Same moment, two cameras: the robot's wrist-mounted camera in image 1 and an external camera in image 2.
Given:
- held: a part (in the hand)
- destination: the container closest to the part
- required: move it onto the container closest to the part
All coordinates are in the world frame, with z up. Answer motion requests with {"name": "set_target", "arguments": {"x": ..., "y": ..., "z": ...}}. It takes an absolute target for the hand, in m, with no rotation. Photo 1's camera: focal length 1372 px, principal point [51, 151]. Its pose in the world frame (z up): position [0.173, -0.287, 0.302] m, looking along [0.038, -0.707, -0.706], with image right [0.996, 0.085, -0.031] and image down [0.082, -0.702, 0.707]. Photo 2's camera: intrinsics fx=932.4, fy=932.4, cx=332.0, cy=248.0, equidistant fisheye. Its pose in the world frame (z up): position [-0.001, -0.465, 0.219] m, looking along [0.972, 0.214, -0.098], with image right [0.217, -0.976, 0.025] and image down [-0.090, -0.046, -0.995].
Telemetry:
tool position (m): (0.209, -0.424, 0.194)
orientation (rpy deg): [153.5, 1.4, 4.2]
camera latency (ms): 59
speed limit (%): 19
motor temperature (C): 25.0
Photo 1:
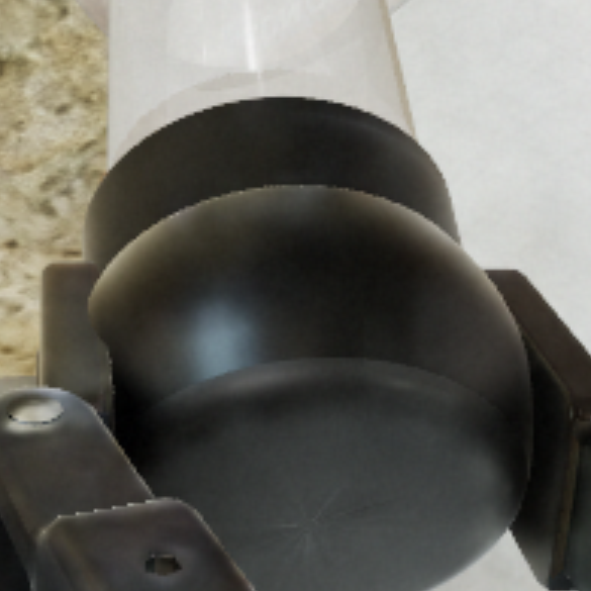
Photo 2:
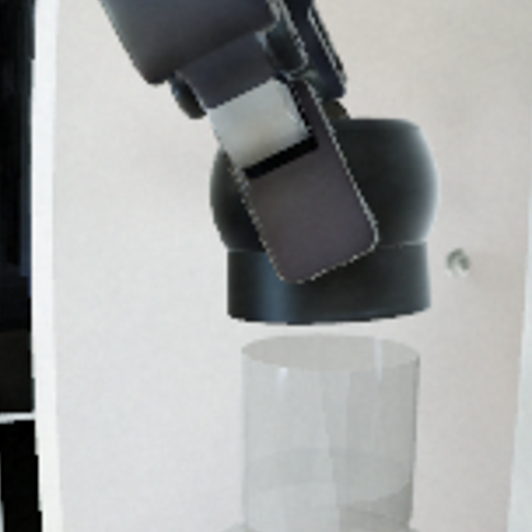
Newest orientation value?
[153.5, 1.4, 4.2]
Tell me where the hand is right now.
(0.209, -0.424, 0.194)
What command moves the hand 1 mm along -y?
{"name": "set_target", "arguments": {"x": 0.209, "y": -0.425, "z": 0.194}}
